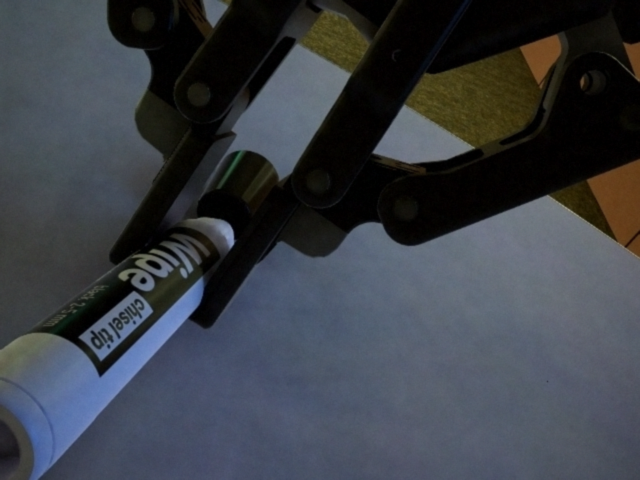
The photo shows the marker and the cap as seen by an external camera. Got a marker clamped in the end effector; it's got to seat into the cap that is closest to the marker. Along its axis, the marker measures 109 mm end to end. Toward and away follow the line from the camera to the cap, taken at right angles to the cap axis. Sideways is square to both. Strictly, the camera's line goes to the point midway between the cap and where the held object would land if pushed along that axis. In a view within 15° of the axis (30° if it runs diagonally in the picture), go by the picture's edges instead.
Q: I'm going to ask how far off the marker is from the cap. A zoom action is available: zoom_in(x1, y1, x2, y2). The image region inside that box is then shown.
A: zoom_in(90, 140, 300, 350)
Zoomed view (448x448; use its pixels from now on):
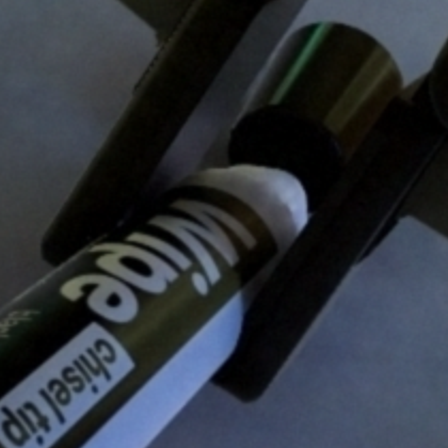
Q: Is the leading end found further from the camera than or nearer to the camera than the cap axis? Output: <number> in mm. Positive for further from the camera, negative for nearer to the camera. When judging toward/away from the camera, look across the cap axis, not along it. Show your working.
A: Leading end at (276, 199), cap at (285, 162)
Gap along the axis ≈ 7.6 mm
Pushed straight in, it lands at (296, 169)
Its miss has a component of 0.1 px further from the camera
Scale that way ≈ 6.09 px/mm
Offset = 0.1 / 6.09 = 0.0 mm
=> 0.0
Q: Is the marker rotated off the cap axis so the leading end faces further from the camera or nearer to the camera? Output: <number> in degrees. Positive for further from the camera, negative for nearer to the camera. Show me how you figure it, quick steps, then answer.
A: If it were straight, the marker would be seen about 38° from end-on
It's seen about 25° from end-on
Its back end leans 38 - 25 = 13° nearer to the camera, so its leading end points further from the camera
=> 13
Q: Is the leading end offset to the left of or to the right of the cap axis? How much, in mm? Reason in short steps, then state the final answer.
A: Leading end at (276, 199), cap at (285, 162)
Gap along the axis ≈ 7.6 mm
Pushed straight in, it lands at (296, 169)
Its miss has a component of 13.2 px to the right
Scale that way ≈ 7.67 px/mm
Offset = 13.2 / 7.67 = 1.7 mm
=> Right, 1.7 mm
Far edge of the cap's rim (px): (260, 198)
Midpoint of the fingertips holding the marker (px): (168, 308)
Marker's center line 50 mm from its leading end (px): (118, 339)
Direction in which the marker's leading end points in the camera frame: [0.19, -0.29, 0.94]
